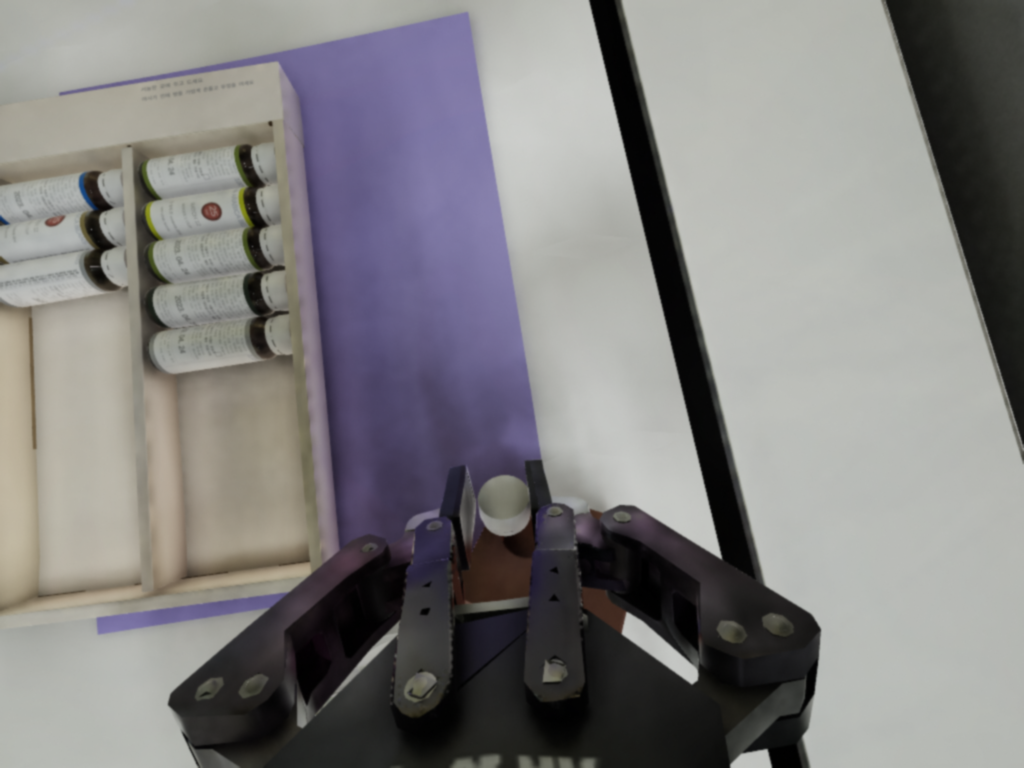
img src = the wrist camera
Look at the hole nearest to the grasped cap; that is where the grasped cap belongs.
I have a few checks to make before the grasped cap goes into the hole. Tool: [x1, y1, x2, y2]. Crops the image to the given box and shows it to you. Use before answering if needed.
[400, 470, 580, 650]
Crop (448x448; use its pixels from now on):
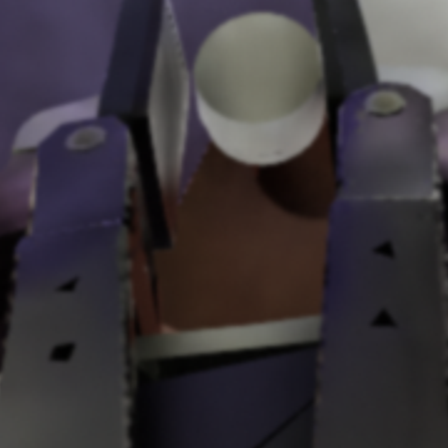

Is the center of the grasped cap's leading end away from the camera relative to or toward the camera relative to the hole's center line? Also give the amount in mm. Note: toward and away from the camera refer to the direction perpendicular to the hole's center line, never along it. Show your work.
Leading end at [265, 109], hole at [318, 156]
Gap along the axis ≈ 9.8 mm
Pushed straight in, it lands at [269, 139]
Its miss has a component of 22.3 px away from the camera
Scale that way ≈ 5.14 px/mm
Offset = 22.3 / 5.14 = 4.3 mm
Final answer: Away, 4.3 mm

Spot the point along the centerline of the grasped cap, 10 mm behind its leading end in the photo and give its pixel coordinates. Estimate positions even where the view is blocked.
[259, 77]

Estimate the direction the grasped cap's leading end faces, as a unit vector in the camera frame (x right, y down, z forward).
[0.08, 0.73, 0.68]
